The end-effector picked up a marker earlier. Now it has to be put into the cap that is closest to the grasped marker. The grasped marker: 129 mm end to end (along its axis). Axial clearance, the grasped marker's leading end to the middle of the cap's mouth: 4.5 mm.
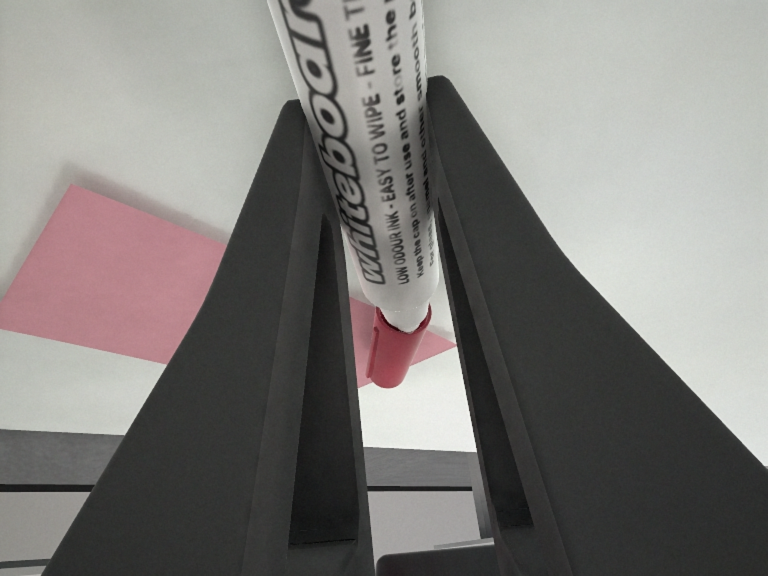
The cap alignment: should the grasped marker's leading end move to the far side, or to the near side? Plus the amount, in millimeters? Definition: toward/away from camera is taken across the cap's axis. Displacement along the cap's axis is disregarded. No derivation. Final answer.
far side, 8.8 mm
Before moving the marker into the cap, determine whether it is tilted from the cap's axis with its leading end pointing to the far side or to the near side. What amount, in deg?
far side, 4°
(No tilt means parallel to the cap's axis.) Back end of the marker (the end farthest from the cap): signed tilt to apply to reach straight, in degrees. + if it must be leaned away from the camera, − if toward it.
4°
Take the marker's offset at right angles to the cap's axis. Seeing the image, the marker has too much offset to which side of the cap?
The right
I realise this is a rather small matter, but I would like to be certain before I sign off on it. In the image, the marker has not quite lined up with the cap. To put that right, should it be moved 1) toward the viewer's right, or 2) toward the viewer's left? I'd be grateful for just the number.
2
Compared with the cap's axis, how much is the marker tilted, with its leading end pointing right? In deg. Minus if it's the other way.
+13
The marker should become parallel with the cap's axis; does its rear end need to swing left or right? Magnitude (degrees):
right, 13°
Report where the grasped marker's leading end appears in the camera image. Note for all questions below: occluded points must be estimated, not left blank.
(410,332)
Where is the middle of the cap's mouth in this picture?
(404,309)
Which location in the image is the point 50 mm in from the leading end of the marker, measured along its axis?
(383,194)
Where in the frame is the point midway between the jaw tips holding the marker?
(370,114)
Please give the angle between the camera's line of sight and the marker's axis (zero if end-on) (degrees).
27°
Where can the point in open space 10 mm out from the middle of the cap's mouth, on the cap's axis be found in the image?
(409,289)
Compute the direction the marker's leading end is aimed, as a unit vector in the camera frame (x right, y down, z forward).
[0.13, 0.53, 0.83]
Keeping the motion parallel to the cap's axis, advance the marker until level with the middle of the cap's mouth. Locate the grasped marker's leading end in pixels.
(407,340)
